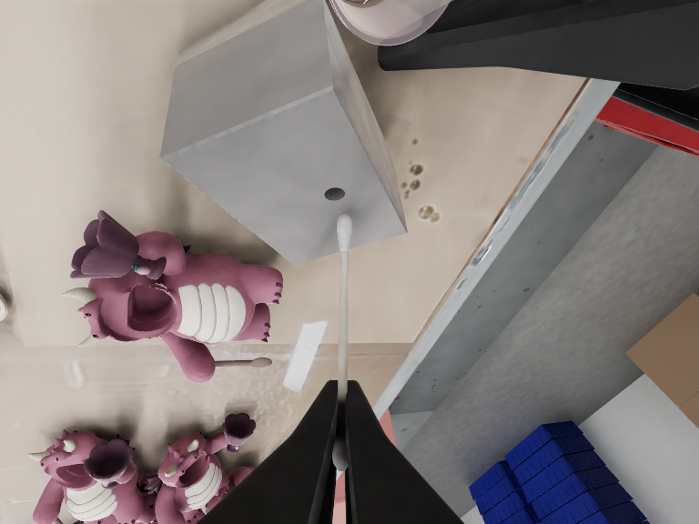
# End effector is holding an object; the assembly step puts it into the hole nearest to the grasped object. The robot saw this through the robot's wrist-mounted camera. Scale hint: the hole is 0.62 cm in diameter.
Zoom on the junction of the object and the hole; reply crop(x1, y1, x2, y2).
crop(290, 170, 440, 320)
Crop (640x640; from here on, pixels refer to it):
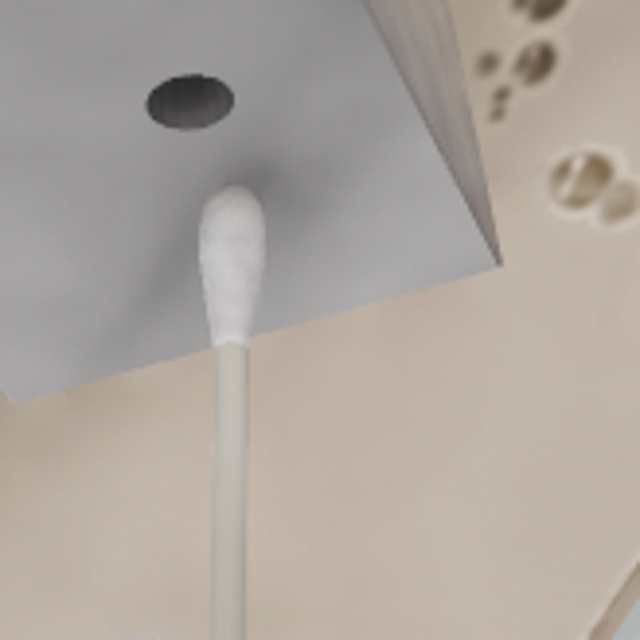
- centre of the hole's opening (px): (190, 103)
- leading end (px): (233, 184)
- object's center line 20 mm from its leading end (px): (230, 426)
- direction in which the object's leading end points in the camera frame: [0.00, -0.91, 0.42]
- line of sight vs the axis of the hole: 52°
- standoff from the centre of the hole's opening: 0.2 mm
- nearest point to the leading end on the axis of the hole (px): (190, 106)
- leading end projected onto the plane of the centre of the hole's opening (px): (233, 181)
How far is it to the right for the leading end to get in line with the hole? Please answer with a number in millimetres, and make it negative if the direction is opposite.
-2.5
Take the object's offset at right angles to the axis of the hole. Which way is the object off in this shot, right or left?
It's off to the right.
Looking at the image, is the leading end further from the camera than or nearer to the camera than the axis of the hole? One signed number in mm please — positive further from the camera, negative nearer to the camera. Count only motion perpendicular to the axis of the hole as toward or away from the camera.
10.0
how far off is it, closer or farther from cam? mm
farther, 10.0 mm
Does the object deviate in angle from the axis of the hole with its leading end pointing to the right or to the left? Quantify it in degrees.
6° right
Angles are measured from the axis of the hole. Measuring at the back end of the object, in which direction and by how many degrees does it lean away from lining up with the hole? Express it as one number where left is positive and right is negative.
+6°
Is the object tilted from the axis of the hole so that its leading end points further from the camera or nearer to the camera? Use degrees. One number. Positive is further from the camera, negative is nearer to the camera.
-3
